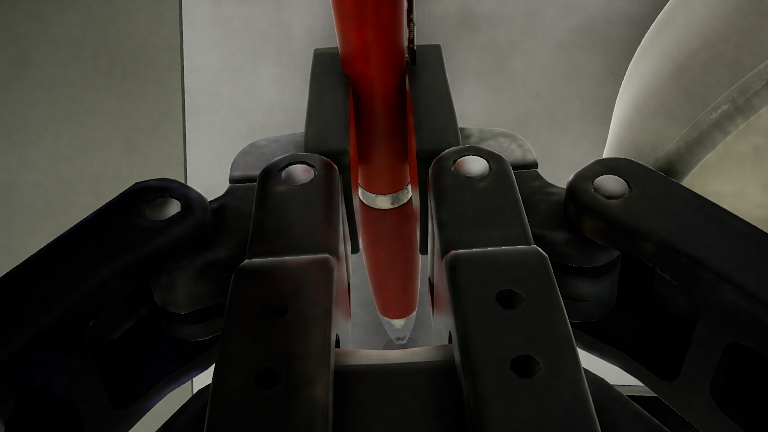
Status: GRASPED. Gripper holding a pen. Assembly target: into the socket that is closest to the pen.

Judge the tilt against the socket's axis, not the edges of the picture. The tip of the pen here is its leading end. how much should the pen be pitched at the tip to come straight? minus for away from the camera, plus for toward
-6°
